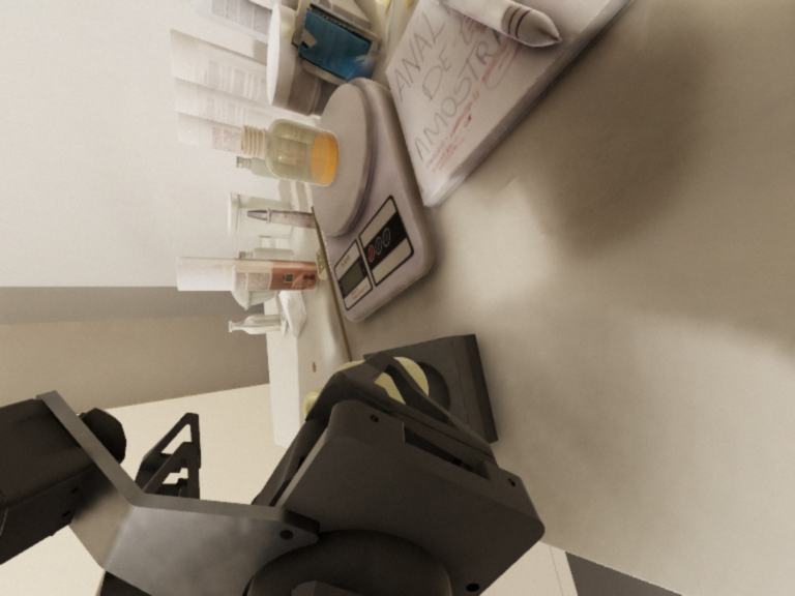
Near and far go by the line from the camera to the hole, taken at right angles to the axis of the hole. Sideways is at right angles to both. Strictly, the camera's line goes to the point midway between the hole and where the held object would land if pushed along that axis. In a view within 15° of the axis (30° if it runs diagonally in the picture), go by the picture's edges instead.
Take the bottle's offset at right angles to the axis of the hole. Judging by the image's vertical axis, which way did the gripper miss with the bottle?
Up
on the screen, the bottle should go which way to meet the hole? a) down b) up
a
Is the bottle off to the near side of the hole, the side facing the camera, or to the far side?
far
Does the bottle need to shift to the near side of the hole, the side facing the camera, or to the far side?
near
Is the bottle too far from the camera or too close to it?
Too far from the camera, by 6.0 mm.
